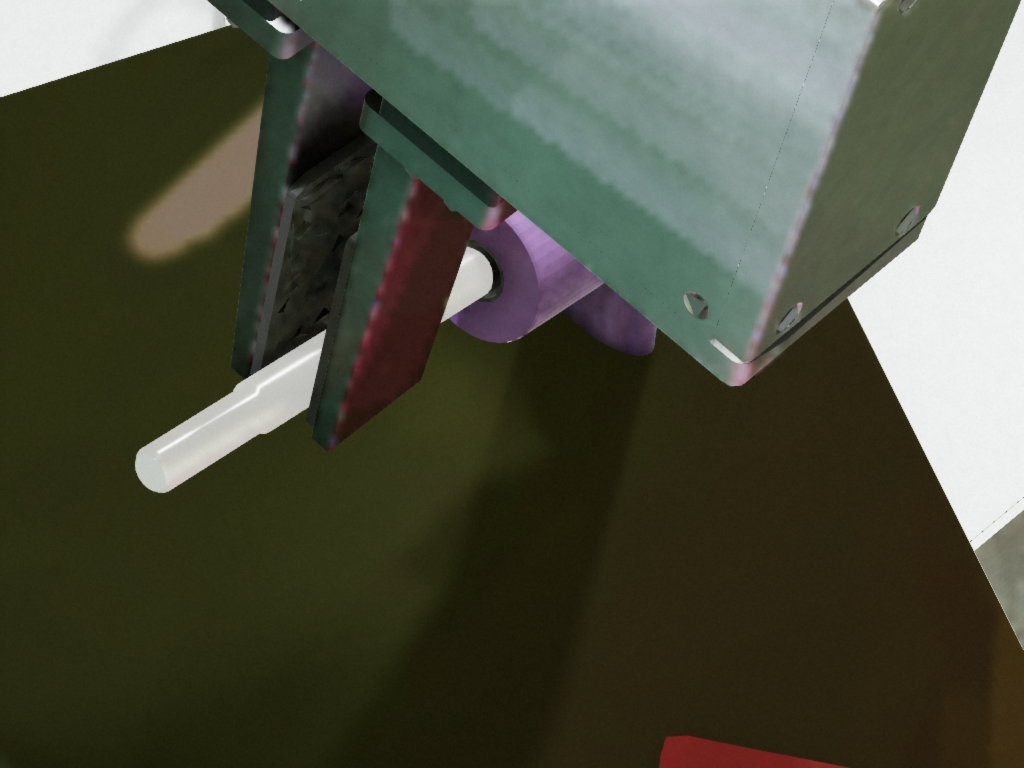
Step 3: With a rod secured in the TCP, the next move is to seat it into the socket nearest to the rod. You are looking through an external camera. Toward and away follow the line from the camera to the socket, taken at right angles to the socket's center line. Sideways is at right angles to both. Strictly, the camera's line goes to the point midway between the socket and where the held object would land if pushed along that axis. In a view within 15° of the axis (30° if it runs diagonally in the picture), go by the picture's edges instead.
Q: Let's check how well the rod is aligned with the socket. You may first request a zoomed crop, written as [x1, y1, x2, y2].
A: [420, 200, 530, 310]
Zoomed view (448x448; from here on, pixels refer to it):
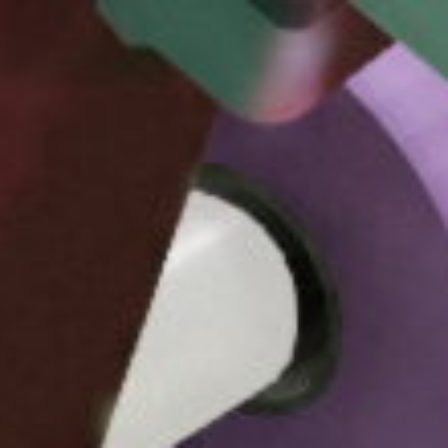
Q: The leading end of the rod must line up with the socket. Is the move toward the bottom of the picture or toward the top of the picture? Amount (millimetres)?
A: 0.5 mm down
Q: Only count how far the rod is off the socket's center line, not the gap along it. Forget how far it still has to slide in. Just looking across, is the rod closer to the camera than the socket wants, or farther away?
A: closer
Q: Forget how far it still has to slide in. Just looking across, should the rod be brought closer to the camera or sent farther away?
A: farther away
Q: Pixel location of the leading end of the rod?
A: (227, 279)
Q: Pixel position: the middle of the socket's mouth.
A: (233, 289)
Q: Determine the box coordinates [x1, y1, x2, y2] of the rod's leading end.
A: [142, 178, 312, 380]
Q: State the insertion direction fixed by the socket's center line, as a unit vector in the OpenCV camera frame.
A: [0.62, -0.41, 0.67]
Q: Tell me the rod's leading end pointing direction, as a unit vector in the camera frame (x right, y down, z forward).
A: [0.62, -0.41, 0.67]
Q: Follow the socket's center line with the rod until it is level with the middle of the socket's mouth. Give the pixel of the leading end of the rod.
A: (249, 265)
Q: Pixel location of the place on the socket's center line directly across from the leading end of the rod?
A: (211, 303)
